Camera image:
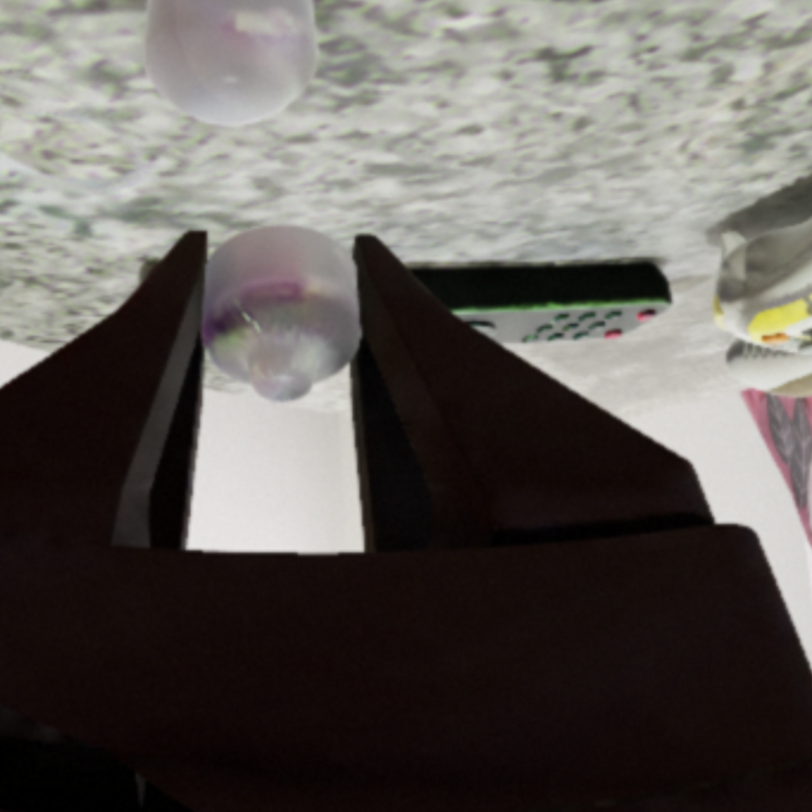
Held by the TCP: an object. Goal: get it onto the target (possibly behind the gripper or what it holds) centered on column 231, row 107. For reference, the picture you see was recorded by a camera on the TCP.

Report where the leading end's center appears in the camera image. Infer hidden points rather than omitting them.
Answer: x=280, y=277
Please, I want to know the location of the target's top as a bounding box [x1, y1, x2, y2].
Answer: [179, 82, 282, 129]
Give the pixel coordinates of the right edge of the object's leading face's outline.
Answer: x=358, y=275
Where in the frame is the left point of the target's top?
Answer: x=178, y=108
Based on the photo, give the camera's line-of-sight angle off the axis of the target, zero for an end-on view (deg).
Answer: 63°
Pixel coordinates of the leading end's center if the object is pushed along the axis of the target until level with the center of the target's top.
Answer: x=273, y=91
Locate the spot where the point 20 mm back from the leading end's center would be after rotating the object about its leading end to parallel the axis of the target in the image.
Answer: x=284, y=410
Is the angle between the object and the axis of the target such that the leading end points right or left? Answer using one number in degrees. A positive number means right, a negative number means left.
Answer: 1
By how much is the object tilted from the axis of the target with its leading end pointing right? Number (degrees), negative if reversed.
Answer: 1
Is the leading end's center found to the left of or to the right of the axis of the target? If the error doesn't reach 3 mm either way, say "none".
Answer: right
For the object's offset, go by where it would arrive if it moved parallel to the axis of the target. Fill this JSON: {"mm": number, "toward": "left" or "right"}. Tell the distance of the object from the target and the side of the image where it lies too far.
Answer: {"mm": 7, "toward": "right"}
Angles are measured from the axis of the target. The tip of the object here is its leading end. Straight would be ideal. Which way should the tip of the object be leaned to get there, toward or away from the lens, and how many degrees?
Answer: Toward the lens, 27°
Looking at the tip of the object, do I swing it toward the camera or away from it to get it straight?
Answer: Toward
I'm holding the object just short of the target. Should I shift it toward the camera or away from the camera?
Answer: I should shift it away from the camera.
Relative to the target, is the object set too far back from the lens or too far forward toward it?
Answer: Too far forward toward the lens, 5 mm.
